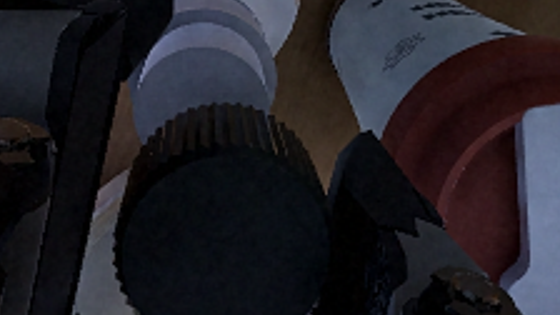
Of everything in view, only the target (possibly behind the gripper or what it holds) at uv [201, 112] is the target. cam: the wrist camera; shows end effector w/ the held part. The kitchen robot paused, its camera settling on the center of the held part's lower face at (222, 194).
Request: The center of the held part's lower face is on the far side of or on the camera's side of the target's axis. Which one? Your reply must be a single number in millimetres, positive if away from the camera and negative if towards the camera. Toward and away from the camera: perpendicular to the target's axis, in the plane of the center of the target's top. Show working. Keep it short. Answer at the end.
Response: Leading end at (222, 194), target at (201, 112)
Gap along the axis ≈ 20.9 mm
Pushed straight on, it lands at (221, 141)
Its miss has a component of 29.4 px away from the camera
Scale that way ≈ 4.94 px/mm
Offset = 29.4 / 4.94 = 6.0 mm
Final answer: 6.0
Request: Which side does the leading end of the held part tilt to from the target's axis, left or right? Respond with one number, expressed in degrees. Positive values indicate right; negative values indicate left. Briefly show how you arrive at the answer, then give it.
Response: Leading end at (222, 194)
10 mm back along its center line: (224, 223)
If it were straight, that would be at (223, 227)
The difference has a component of 0.7 px right
At about 6.68 px/mm, that's 0.7 / 6.68 = 0.1 mm
Its back end leans asin(0.1 / 10) = 1° that way, so its leading end points left
Final answer: -1
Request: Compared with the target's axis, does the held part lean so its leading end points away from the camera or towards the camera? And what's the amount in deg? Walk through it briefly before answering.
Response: If it were straight, the held part would be seen about 28° from end-on
It's seen about 24° from end-on
Its back end leans 28 - 24 = 4° towards the camera, so its leading end points away from the camera
Final answer: Away, 4°
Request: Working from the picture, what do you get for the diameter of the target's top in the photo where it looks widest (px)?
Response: 136 px
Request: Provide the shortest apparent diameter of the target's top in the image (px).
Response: 129 px
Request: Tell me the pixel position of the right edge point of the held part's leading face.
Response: (317, 192)
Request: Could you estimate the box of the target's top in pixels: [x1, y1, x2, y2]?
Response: [132, 46, 269, 176]
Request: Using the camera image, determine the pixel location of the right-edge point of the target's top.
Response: (270, 111)
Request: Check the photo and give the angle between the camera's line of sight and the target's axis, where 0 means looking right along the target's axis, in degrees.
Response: 22°
